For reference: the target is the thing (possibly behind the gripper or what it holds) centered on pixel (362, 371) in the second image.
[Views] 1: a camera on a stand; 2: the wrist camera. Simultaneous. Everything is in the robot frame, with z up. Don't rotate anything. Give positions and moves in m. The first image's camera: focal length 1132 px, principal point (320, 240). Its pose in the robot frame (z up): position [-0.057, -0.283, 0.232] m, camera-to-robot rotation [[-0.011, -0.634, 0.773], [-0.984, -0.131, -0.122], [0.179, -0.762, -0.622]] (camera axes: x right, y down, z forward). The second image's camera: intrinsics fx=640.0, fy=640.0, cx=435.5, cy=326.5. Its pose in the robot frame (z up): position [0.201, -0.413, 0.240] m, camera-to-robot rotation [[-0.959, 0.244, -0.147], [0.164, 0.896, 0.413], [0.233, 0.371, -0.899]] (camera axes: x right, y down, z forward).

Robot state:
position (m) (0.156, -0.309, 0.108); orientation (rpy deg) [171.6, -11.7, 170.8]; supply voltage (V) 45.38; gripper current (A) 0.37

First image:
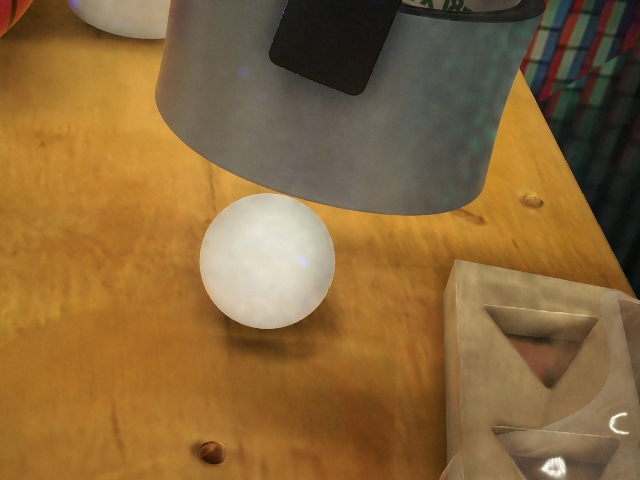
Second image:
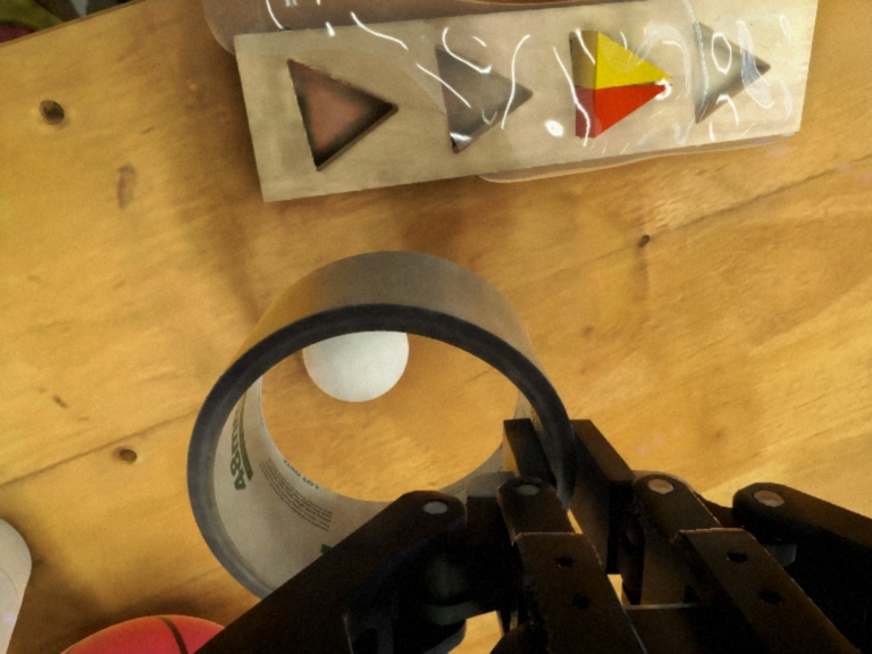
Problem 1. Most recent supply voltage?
45.38 V
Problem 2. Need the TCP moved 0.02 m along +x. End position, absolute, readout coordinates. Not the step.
(0.176, -0.309, 0.108)
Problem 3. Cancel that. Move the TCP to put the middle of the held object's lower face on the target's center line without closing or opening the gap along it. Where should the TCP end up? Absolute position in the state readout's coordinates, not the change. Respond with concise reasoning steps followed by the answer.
Now at (0.156, -0.309, 0.108)
Move by (0.005, 0.007, 0.000)
x: 0.156 + 0.005 = 0.161
y: -0.309 + 0.007 = -0.302
z: 0.108 + 0.000 = 0.108
=> (0.161, -0.302, 0.108)
